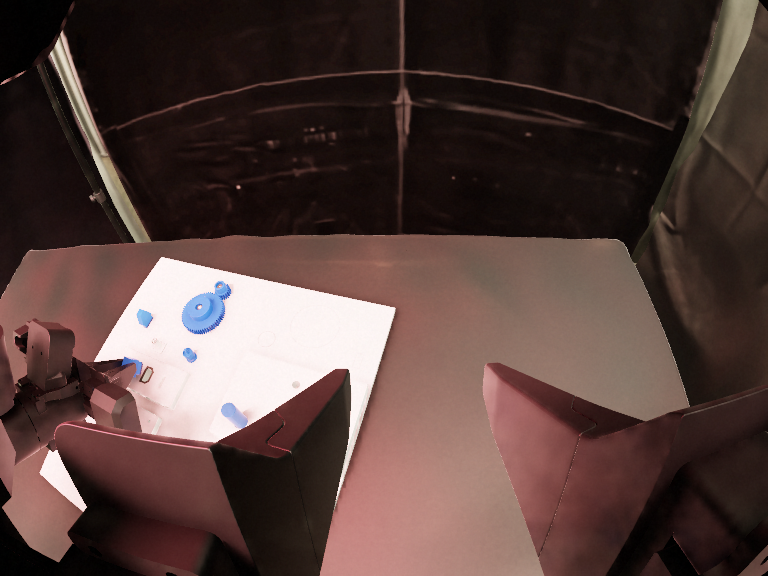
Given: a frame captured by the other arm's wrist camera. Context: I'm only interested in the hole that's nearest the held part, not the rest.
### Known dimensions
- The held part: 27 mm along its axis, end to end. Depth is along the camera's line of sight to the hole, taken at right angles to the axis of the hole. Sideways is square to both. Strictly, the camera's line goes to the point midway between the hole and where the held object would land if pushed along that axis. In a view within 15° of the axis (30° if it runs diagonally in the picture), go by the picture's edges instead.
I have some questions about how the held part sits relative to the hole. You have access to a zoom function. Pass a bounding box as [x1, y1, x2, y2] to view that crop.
[90, 330, 190, 430]
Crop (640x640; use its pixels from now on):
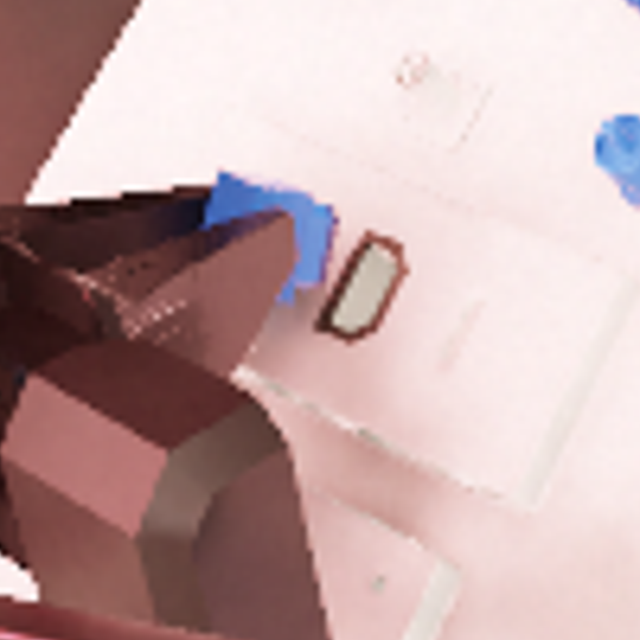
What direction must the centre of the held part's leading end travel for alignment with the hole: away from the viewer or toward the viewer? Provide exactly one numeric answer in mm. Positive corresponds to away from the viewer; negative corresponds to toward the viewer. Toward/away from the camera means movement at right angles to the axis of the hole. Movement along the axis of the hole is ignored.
0.5
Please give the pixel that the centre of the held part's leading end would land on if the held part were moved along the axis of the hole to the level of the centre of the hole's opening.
x=367, y=290
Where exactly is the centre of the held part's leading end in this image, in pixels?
x=318, y=246
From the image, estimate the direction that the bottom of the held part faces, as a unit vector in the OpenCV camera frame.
[0.12, 0.27, 0.95]
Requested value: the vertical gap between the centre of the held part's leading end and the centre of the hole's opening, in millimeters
18.8 mm
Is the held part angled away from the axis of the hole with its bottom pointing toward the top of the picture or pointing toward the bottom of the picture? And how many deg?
up, 22 degrees
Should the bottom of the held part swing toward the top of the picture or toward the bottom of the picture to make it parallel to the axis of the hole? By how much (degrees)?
down, 22 degrees
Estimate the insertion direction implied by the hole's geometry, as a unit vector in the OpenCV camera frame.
[0.01, 0.61, 0.79]
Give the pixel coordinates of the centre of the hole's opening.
x=365, y=289
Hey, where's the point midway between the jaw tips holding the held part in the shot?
x=260, y=222
